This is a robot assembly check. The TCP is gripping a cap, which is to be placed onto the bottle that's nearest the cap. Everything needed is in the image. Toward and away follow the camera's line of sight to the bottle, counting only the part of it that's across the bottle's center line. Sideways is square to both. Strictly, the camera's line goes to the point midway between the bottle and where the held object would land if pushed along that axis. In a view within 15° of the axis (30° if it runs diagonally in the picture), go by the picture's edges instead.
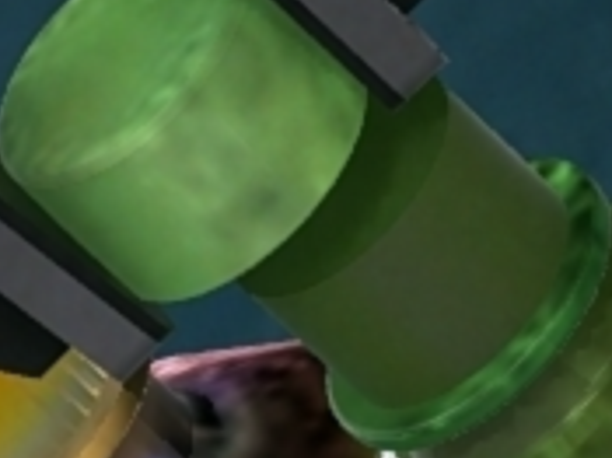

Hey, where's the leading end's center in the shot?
(240,174)
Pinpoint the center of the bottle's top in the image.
(338,182)
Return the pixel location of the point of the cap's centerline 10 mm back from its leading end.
(169,105)
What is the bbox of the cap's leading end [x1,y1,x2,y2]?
[115, 47, 368, 303]
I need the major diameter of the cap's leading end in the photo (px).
325
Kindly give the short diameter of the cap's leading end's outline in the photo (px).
156
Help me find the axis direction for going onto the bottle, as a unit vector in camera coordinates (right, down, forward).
[0.66, 0.58, 0.48]
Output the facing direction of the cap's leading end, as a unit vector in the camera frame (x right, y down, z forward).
[0.63, 0.59, 0.50]
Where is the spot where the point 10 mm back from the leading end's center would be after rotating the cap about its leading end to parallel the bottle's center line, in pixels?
(166,106)
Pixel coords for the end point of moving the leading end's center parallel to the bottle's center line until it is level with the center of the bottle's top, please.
(299,228)
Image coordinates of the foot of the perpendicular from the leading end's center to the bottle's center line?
(279,127)
